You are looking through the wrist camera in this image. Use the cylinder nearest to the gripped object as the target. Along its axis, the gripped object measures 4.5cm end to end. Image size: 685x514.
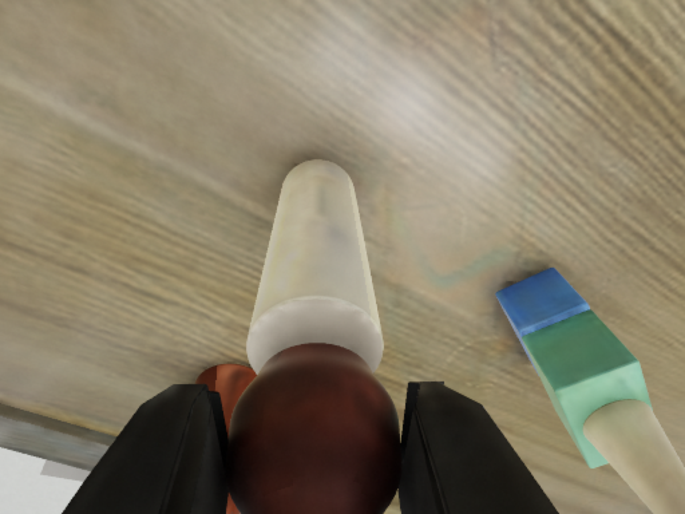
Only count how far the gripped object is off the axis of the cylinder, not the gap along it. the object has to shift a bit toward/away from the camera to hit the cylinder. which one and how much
toward, 6.6 mm

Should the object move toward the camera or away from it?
toward

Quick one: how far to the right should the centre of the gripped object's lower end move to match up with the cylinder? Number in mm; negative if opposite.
-0.2
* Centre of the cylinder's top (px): [315, 354]
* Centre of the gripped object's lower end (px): [316, 385]
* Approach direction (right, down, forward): [-0.04, -0.51, 0.86]
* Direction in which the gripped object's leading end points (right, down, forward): [-0.04, -0.52, 0.85]
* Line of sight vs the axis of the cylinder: 45°
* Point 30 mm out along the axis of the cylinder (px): [312, 499]
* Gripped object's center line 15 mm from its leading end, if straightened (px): [315, 450]
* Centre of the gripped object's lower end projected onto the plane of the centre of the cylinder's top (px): [316, 376]
